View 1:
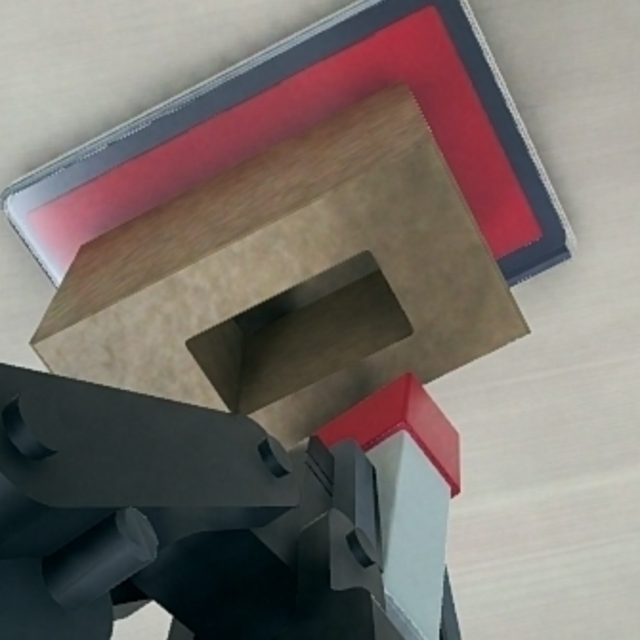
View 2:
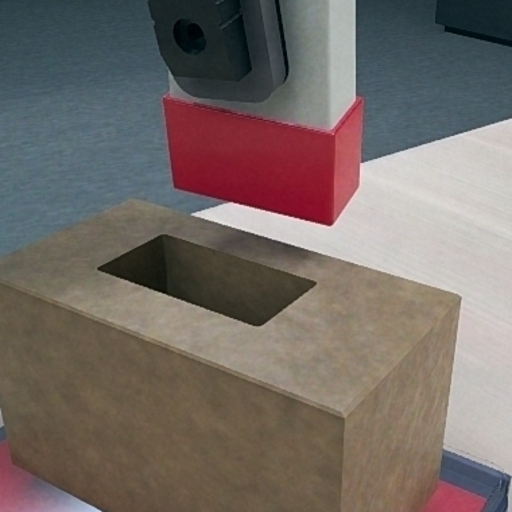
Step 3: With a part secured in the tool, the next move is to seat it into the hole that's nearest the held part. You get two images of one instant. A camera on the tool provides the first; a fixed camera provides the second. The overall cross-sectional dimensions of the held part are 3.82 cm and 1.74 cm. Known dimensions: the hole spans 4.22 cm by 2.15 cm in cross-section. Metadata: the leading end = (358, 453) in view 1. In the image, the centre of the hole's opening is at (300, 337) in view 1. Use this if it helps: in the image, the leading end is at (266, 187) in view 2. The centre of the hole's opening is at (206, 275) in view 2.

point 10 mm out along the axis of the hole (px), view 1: (301, 361)
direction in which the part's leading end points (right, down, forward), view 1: [0.07, -0.25, 0.97]
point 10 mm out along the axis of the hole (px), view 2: (204, 232)
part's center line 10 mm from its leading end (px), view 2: (265, 148)
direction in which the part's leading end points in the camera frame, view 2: [-0.02, 0.76, 0.65]
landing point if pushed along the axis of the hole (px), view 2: (267, 236)
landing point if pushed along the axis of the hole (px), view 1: (354, 420)
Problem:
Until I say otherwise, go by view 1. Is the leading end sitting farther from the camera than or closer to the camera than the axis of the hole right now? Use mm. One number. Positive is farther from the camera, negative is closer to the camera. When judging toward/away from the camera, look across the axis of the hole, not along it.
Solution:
+20.7
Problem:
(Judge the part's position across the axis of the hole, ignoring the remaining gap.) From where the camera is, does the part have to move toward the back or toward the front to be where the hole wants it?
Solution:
front
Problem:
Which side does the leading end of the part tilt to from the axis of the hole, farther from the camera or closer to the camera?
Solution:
farther
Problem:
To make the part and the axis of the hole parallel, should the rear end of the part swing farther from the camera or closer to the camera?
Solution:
farther
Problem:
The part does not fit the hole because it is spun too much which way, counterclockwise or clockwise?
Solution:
counterclockwise
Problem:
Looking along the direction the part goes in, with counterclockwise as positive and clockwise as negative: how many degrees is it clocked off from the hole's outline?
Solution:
10°
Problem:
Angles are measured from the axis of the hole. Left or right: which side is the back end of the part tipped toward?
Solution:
Left
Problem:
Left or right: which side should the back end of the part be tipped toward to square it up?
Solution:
Right
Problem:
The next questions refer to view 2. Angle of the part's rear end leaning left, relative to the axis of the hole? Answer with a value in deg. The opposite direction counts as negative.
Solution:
+2
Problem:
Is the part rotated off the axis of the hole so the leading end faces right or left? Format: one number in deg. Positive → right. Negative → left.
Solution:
+2
